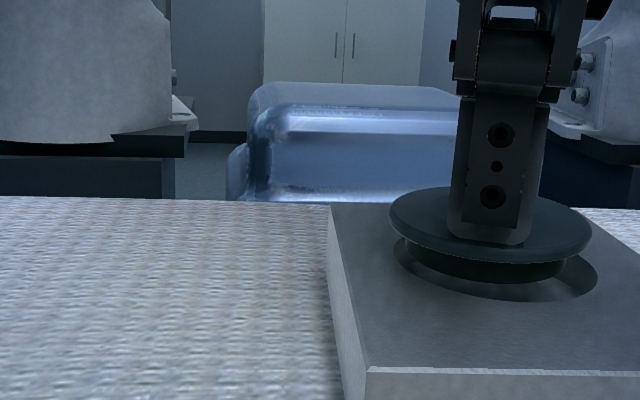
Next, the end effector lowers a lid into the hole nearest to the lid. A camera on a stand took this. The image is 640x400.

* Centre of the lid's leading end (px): (483, 251)
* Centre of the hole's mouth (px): (491, 259)
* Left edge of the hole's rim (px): (394, 244)
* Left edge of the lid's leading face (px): (406, 241)
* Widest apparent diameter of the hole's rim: 207 px
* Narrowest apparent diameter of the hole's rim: 69 px
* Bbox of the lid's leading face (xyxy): [405, 224, 564, 284]
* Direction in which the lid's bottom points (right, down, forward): [-0.03, 0.95, 0.30]
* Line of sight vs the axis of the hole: 70°
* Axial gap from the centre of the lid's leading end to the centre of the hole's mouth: 3.0 mm
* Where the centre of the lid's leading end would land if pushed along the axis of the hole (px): (482, 260)

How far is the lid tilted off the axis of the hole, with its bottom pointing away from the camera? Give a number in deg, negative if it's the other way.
1

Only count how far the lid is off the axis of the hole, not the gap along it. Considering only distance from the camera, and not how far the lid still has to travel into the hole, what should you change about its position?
Move it farther from the camera

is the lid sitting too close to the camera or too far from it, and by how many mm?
too close to the camera, 2.5 mm
